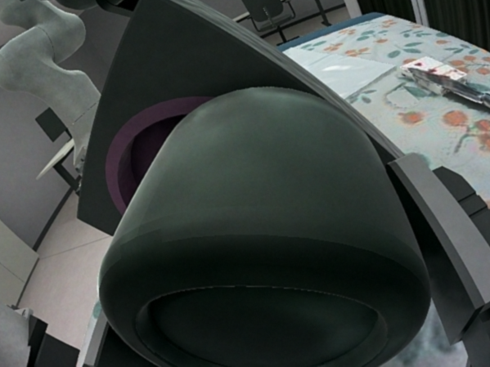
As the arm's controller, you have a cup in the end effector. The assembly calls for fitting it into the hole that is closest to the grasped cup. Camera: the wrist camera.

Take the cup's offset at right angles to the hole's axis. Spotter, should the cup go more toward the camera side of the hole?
No
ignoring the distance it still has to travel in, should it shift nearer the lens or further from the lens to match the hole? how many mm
further from the lens, 14.8 mm
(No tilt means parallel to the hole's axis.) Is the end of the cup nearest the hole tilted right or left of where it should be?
right
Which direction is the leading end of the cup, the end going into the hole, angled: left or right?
right
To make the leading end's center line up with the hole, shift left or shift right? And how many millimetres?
left, 20.9 mm
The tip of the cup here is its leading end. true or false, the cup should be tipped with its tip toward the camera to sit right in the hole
true
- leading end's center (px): (267, 208)
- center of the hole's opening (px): (209, 203)
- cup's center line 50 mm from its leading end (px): (260, 358)
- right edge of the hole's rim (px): (306, 211)
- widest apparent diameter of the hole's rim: 194 px
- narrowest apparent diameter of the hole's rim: 141 px
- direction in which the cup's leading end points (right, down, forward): [0.05, -0.46, 0.89]
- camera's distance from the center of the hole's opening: 10.5 cm
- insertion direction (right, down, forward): [-0.01, -0.62, 0.78]
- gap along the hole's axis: 13.6 mm
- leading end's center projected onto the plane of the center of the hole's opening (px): (266, 180)
